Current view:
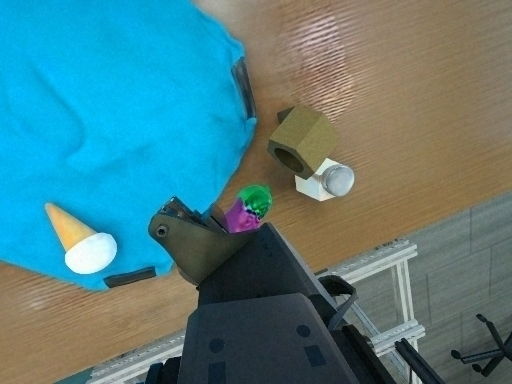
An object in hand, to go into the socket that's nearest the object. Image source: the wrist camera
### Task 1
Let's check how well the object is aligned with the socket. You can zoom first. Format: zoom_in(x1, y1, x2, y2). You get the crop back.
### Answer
zoom_in(200, 90, 320, 210)
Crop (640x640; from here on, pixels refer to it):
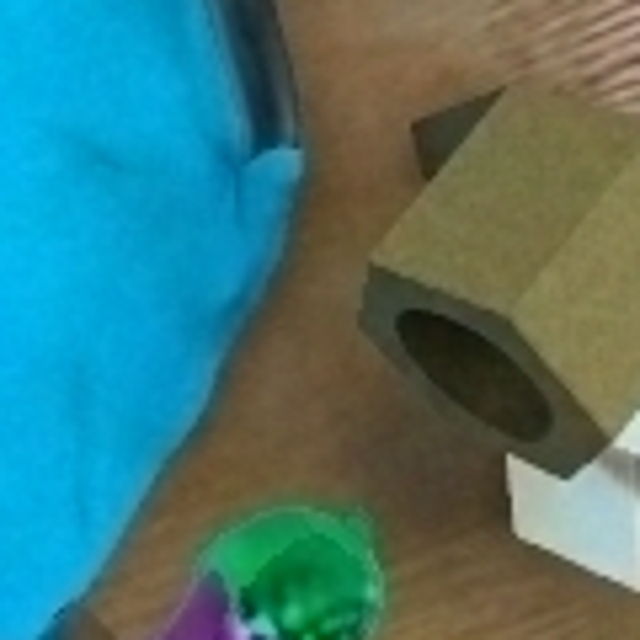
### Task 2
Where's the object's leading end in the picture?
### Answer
(364, 515)
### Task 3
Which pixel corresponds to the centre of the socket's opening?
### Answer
(473, 378)
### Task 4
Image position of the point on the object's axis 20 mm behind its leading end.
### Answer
(275, 614)
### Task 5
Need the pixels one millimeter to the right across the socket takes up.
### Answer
6.7
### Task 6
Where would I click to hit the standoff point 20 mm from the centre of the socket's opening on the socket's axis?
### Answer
(392, 481)
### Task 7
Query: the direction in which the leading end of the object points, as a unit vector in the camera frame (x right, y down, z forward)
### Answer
[0.67, -0.73, 0.13]
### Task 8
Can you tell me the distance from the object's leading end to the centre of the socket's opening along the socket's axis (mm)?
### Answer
25.6 mm
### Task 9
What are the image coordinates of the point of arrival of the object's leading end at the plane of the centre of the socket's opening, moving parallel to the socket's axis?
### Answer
(465, 387)
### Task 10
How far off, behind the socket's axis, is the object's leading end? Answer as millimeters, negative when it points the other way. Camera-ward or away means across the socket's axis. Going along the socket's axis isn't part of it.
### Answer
5.0
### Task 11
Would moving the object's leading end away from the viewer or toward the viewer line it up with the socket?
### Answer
toward
